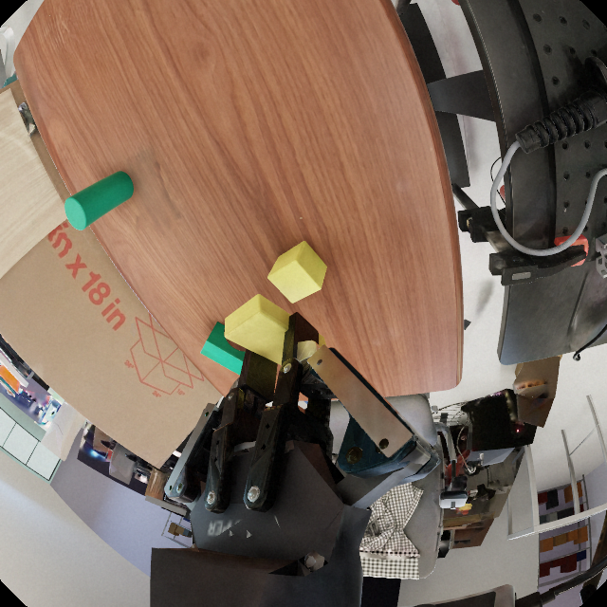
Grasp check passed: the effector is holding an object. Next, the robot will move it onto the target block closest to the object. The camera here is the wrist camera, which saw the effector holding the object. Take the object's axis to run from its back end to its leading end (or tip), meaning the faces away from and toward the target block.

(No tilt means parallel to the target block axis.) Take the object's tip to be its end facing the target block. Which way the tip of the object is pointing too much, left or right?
It points too much to the left.
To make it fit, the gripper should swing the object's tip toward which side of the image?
Right
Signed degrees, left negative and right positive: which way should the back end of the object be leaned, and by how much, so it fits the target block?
-21°
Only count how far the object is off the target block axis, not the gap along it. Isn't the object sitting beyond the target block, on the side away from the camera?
Yes
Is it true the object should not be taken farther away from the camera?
Yes
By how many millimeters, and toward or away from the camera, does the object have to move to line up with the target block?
2 mm toward the camera.
